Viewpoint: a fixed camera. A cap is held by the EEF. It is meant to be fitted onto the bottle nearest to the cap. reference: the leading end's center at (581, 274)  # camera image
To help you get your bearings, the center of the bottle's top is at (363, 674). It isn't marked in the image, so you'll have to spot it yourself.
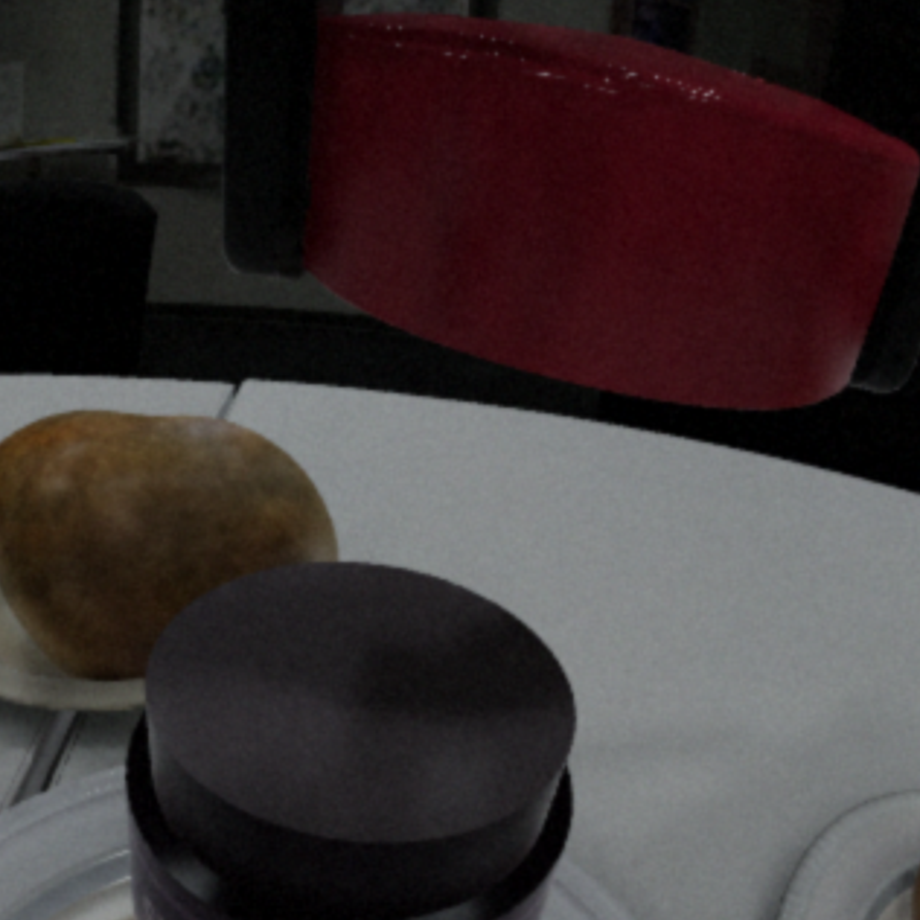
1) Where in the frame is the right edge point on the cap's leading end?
(837, 343)
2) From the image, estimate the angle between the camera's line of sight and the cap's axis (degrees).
73.3 degrees
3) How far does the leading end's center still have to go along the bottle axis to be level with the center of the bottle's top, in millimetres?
38.3 mm
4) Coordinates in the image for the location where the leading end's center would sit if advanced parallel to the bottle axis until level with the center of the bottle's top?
(508, 625)
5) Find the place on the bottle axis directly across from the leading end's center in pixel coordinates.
(410, 274)
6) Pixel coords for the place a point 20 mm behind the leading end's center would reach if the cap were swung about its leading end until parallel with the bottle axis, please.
(615, 57)
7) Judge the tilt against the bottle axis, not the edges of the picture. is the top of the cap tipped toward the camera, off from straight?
yes
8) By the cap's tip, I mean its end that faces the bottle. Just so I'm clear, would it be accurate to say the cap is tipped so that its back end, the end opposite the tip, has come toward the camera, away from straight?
Yes
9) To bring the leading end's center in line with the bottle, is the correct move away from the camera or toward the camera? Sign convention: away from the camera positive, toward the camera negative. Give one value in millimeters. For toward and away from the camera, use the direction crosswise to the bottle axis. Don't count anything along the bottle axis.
-13.2
